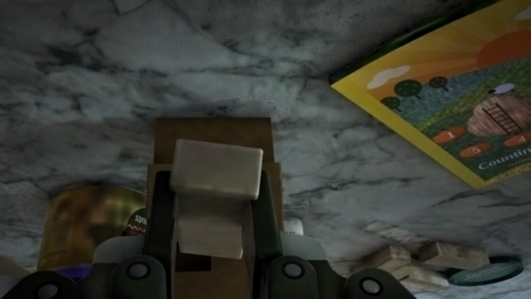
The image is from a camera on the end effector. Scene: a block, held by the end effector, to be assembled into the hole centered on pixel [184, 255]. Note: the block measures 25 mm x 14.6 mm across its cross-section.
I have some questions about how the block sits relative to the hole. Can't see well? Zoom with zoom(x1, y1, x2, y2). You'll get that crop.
zoom(140, 99, 340, 299)
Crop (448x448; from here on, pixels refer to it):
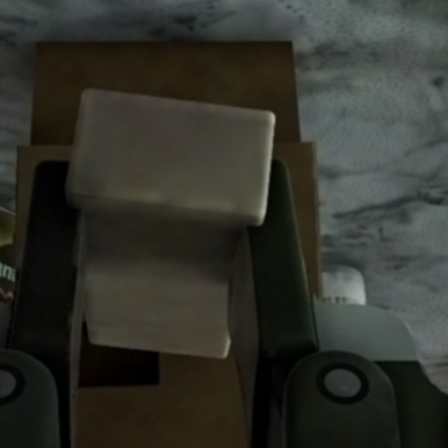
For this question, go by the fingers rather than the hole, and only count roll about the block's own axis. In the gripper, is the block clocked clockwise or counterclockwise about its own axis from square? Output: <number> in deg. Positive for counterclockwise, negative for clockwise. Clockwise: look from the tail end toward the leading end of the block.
-7
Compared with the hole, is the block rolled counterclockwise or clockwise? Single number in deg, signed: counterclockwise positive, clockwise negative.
-8
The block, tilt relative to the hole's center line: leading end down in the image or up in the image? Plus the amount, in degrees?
down, 11 degrees
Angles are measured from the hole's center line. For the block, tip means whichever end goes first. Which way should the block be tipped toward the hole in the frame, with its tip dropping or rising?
rising
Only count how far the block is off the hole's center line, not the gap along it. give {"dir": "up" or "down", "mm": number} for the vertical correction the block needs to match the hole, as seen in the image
{"dir": "down", "mm": 4}
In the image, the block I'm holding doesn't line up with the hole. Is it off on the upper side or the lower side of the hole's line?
upper
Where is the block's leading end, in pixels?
(163, 313)
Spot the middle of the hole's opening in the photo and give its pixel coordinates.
(100, 350)
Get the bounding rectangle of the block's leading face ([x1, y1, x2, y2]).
[88, 267, 234, 360]
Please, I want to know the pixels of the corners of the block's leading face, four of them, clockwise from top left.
(101, 267), (234, 283), (226, 360), (88, 344)
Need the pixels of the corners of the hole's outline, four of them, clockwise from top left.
(41, 316), (158, 313), (159, 384), (39, 388)
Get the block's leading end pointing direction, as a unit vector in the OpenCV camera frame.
[-0.11, 0.43, 0.90]
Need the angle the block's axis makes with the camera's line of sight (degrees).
16 degrees
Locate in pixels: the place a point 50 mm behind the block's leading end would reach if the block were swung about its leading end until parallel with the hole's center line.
(165, 285)
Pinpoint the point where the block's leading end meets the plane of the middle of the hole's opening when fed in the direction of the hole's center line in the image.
(161, 330)
